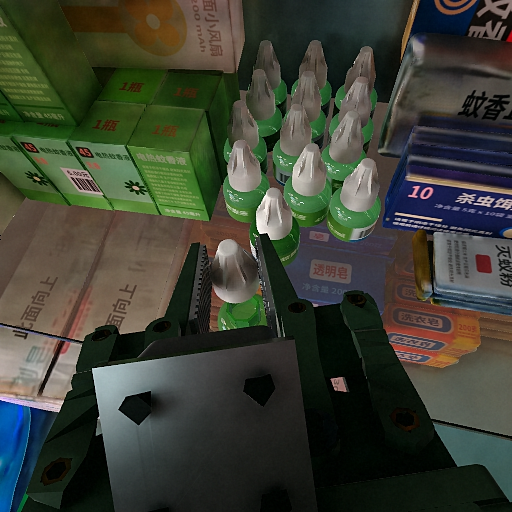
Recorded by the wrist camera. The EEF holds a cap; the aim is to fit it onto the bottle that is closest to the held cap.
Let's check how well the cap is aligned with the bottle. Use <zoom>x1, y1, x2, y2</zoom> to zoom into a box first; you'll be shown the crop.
<zoom>160, 220, 270, 330</zoom>
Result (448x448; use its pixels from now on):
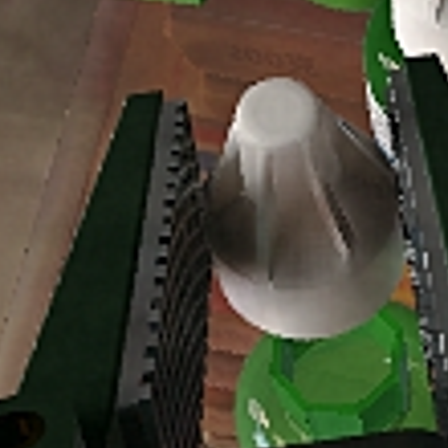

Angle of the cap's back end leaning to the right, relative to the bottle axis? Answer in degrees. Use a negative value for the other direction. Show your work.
Lower end at [311, 248]
30 mm back along its center line: [286, 147]
If it were straight, that would be at [284, 146]
The difference has a component of 2.0 px to the right
At about 8.27 px/mm, that's 2.0 / 8.27 = 0.2 mm
Its back end leans asin(0.2 / 30) = 0° that way
Answer: 0

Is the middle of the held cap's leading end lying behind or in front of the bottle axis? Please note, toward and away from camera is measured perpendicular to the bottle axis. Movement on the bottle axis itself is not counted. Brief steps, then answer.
Lower end at [311, 248], bottle at [336, 350]
Gap along the axis ≈ 26.9 mm
Pushed straight on, it lands at [330, 320]
Its miss has a component of 30.4 px away from the viewer
Scale that way ≈ 6.02 px/mm
Offset = 30.4 / 6.02 = 5.0 mm
Answer: behind
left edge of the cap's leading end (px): [217, 274]
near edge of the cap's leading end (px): [335, 336]
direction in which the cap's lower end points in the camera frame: [0.05, 0.47, 0.88]
